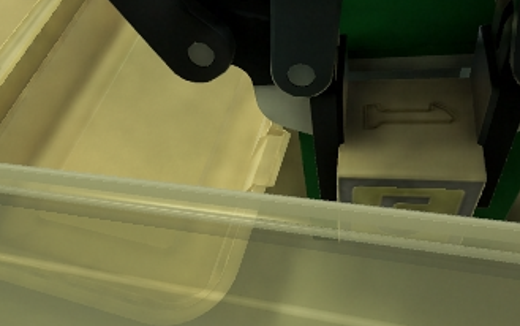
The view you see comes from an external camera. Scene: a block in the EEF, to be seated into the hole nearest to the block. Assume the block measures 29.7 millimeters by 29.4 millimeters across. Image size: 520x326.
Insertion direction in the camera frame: [0.17, -0.84, 0.52]
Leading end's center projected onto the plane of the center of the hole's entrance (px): (401, 112)
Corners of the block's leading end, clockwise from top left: (344, 78), (474, 75), (450, 158), (344, 156)
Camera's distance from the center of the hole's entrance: 13.5 cm
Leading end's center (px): (401, 121)
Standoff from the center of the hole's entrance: 3.1 mm
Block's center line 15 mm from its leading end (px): (401, 165)
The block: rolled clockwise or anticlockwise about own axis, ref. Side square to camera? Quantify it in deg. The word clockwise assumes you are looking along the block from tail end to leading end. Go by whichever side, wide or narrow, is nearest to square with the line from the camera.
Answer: 6° clockwise
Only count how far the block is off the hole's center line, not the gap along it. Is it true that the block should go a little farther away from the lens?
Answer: Yes
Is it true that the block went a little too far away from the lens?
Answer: No
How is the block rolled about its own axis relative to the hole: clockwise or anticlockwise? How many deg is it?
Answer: 0°
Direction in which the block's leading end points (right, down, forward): [0.18, -0.83, 0.53]
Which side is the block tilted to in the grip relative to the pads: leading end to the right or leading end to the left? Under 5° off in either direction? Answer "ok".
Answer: ok
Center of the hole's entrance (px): (402, 117)
